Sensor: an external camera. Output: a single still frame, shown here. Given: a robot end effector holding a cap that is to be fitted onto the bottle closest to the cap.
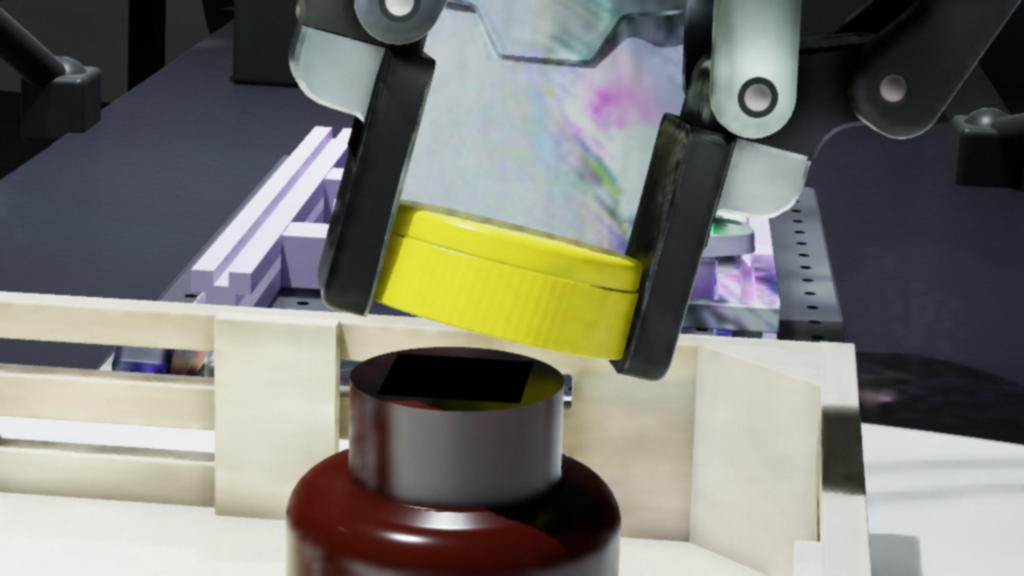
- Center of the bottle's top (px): [457, 377]
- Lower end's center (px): [491, 324]
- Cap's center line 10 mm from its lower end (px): [508, 259]
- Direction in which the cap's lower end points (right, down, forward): [-0.25, 0.97, 0.07]
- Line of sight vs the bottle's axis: 72°
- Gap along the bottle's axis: 0.90 cm
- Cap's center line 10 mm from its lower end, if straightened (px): [493, 259]
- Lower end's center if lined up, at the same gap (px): [458, 320]
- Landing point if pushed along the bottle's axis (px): [490, 382]
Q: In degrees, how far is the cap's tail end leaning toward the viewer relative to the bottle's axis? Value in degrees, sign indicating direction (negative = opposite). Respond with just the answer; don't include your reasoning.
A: -11
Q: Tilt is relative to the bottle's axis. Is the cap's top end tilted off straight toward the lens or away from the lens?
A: Away from the lens, 11 degrees.
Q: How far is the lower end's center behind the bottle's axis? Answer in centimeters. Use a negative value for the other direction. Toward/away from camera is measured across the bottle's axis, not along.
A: -0.19
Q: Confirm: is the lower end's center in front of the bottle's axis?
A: Yes
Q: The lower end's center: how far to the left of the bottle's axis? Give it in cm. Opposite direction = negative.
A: -0.49
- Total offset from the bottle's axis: 0.53 cm
